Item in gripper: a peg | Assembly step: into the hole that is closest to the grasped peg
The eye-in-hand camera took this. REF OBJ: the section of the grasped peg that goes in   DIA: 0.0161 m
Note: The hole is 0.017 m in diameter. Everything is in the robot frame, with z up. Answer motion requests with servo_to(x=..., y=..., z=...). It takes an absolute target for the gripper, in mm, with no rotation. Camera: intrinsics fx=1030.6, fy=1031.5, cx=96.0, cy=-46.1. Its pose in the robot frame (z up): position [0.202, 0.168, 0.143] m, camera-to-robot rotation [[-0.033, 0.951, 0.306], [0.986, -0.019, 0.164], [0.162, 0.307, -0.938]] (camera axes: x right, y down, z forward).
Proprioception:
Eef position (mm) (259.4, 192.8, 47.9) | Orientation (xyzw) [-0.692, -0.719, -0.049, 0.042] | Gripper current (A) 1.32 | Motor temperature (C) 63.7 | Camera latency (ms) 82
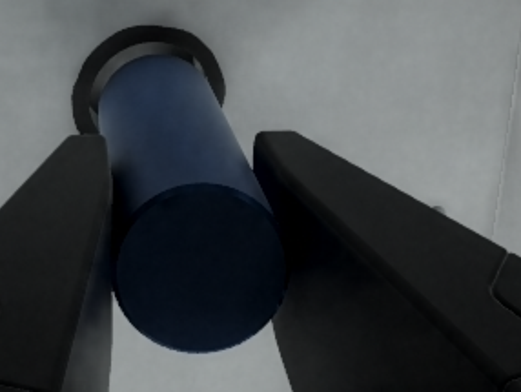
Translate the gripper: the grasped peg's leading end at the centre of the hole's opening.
servo_to(x=259.5, y=192.7, z=43.9)
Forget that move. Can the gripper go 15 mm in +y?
servo_to(x=259.4, y=207.8, z=47.9)
